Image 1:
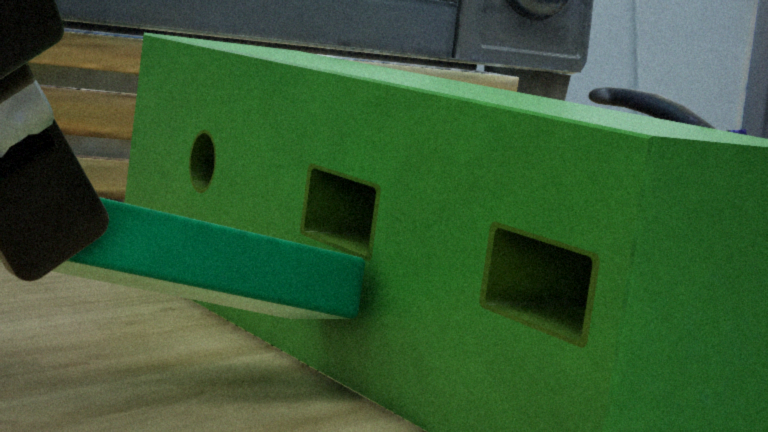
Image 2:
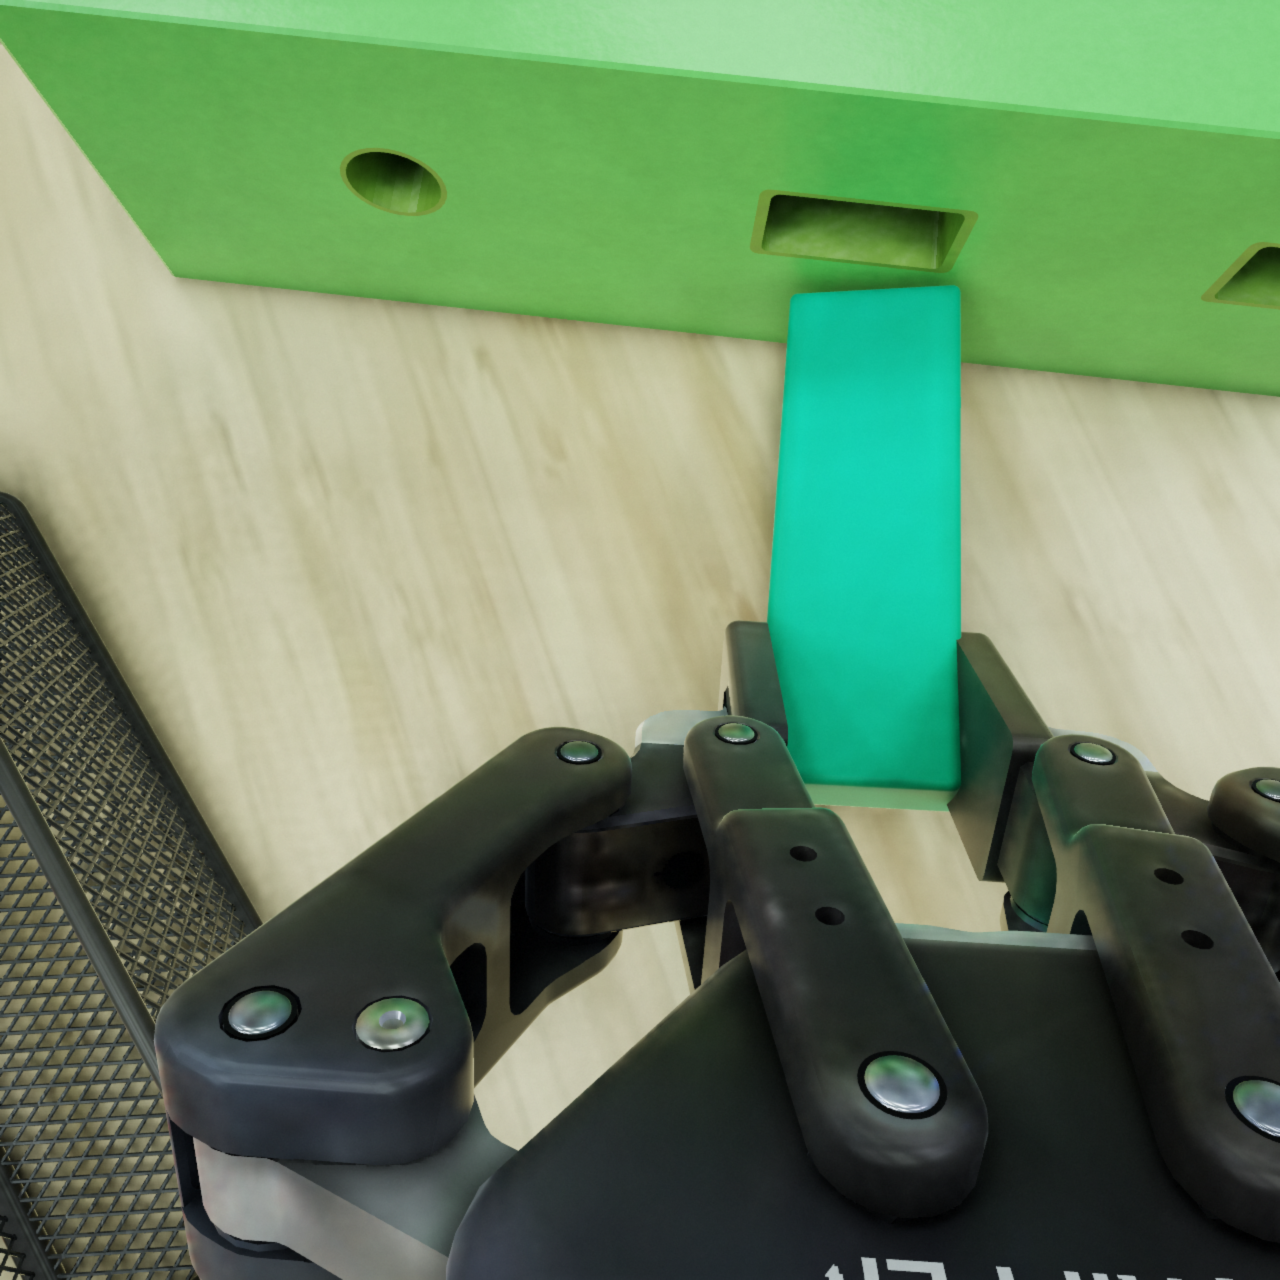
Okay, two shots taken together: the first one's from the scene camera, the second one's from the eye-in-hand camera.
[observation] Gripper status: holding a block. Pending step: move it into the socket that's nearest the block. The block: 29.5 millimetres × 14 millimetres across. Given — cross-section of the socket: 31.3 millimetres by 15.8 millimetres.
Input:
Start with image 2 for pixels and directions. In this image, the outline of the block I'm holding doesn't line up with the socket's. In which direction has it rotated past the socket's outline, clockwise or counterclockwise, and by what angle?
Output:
Counterclockwise, 14°.
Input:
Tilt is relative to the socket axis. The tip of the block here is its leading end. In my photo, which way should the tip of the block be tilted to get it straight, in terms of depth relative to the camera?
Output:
Toward the camera
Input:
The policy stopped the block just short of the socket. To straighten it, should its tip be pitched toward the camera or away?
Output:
Its tip should be pitched toward the camera.
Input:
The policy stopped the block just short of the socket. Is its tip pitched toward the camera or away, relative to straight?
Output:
Its tip is pitched away from the camera.
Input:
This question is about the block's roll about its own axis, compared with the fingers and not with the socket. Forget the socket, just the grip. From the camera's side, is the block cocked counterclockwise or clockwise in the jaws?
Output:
counterclockwise
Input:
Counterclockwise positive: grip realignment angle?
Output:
-13°
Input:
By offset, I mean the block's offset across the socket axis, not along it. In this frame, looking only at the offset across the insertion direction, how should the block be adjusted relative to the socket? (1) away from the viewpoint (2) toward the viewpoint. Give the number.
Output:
2
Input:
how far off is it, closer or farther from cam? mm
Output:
farther, 18.6 mm
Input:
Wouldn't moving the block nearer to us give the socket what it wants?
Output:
Yes
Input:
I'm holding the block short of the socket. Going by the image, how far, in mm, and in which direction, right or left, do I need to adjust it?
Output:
3.6 mm, left
